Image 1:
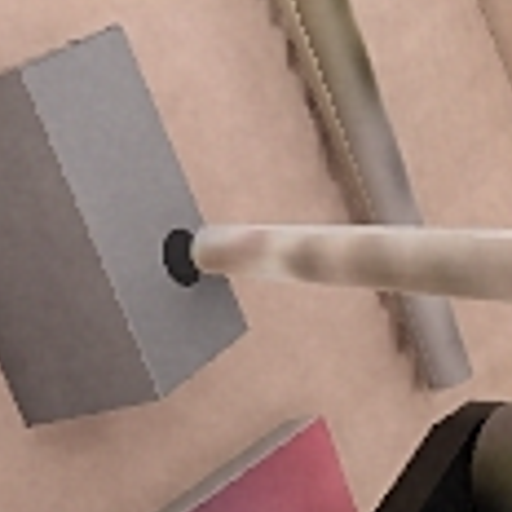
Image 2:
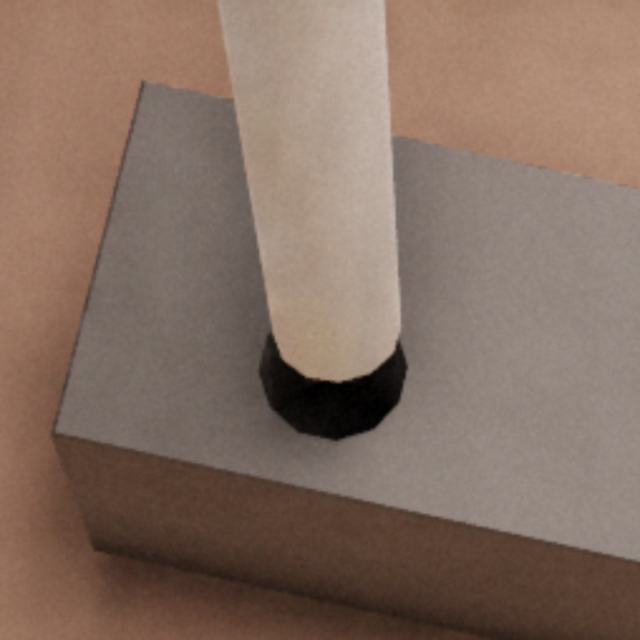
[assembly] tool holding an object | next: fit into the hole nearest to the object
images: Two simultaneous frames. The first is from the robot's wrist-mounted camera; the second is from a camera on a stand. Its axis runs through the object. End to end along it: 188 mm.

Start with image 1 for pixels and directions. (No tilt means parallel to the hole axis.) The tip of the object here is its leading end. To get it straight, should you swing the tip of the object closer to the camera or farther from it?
closer

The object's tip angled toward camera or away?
away

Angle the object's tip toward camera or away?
toward

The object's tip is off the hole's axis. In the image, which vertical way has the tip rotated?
Up

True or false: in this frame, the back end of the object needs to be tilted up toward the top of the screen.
True
